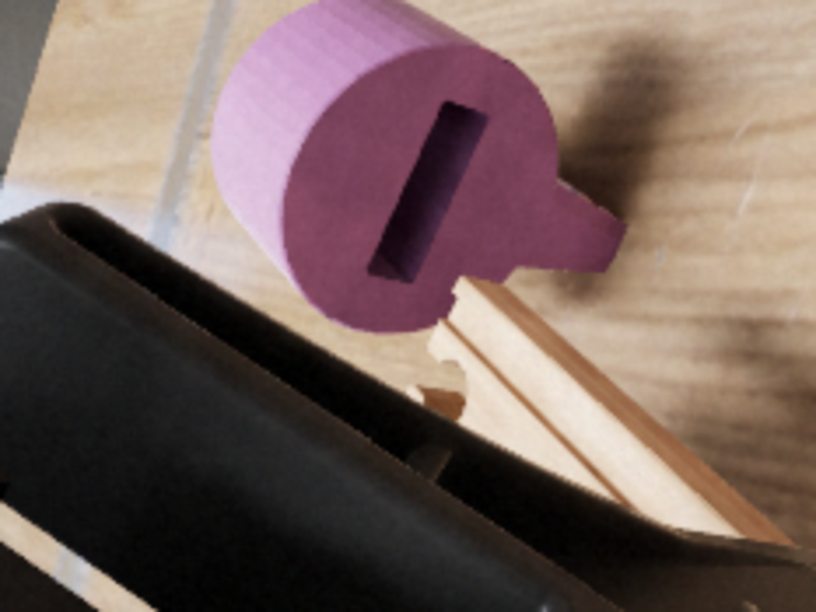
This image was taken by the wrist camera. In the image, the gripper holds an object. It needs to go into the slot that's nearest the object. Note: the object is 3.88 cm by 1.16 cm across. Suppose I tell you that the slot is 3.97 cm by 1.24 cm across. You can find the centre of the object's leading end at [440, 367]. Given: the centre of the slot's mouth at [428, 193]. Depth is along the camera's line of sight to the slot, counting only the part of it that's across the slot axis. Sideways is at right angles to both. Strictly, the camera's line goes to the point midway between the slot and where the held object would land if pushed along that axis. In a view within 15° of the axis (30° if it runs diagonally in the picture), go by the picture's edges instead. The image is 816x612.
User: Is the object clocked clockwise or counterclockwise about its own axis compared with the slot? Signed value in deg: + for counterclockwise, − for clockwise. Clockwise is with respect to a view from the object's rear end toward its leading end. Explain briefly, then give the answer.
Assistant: Across its leading end, its midline runs from [399, 455] to [482, 277]
Matched to the slot, that would run from [398, 455] to [482, 278]
So it's rolled about 1° counterclockwise
Answer: +1
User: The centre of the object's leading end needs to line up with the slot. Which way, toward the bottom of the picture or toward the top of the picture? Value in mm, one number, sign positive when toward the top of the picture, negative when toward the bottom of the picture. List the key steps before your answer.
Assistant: Leading end at [440, 367], slot at [428, 193]
Gap along the axis ≈ 24.8 mm
Pushed straight in, it lands at [385, 309]
Its miss has a component of 113.8 px toward the bottom of the picture
Scale that way ≈ 4.88 px/mm
Offset = 113.8 / 4.88 = 23.3 mm
Answer: +23.3
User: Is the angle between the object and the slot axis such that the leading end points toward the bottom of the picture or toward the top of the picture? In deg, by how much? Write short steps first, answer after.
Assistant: Leading end at [440, 367]
20 mm back along its center line: [492, 423]
If it were straight, that would be at [491, 421]
The difference has a component of 1.0 px toward the bottom of the picture
At about 5.69 px/mm, that's 1.0 / 5.69 = 0.2 mm
Its rear end leans asin(0.2 / 20) = 1° that way, so its leading end points toward the top of the picture
Answer: 1 deg up
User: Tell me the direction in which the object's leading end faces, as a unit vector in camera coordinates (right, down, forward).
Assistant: [-0.54, -0.30, 0.78]
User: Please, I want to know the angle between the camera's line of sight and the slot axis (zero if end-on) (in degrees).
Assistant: 36
